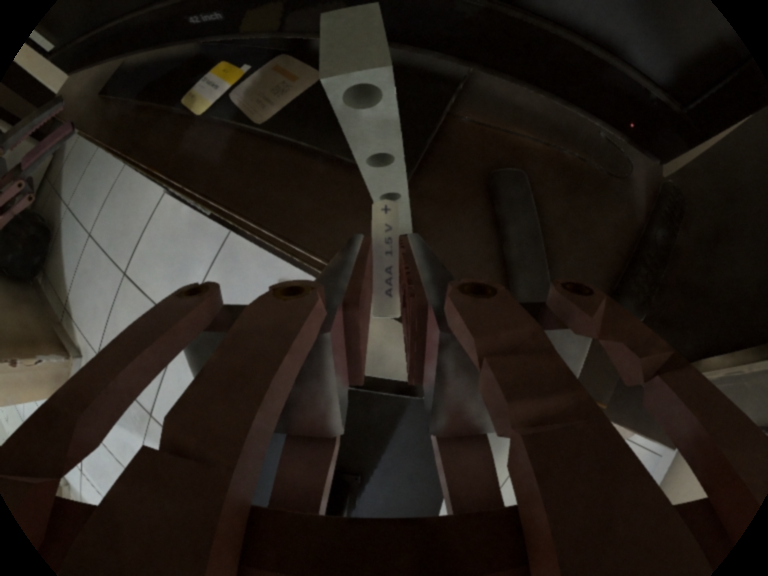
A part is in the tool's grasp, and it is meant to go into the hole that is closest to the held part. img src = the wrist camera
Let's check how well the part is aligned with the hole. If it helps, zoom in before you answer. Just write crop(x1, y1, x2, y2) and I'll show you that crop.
crop(260, 130, 480, 350)
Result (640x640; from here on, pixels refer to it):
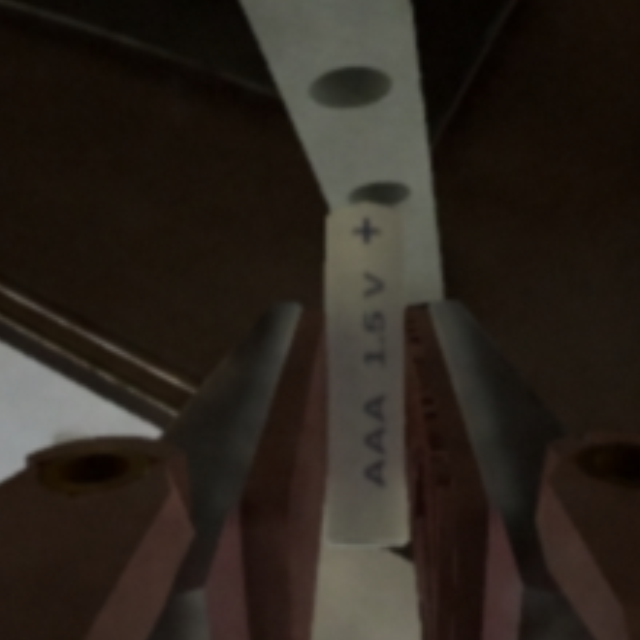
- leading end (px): [365, 209]
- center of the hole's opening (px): [350, 88]
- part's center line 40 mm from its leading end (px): [366, 511]
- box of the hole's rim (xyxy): [308, 66, 392, 108]
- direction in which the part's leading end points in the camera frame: [0.00, -0.99, 0.13]
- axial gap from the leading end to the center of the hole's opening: 20.5 mm
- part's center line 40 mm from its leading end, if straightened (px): [400, 510]
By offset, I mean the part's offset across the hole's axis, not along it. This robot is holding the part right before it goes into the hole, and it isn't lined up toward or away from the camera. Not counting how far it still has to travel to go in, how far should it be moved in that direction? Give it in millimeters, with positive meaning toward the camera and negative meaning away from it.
-2.5 mm
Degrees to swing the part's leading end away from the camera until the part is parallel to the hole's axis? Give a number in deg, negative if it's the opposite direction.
-2
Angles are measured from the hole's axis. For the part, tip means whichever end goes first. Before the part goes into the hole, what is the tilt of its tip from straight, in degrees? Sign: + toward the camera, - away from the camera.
-2°
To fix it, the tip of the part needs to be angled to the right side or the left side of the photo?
It needs to be angled to the left side.
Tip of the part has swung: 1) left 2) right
2
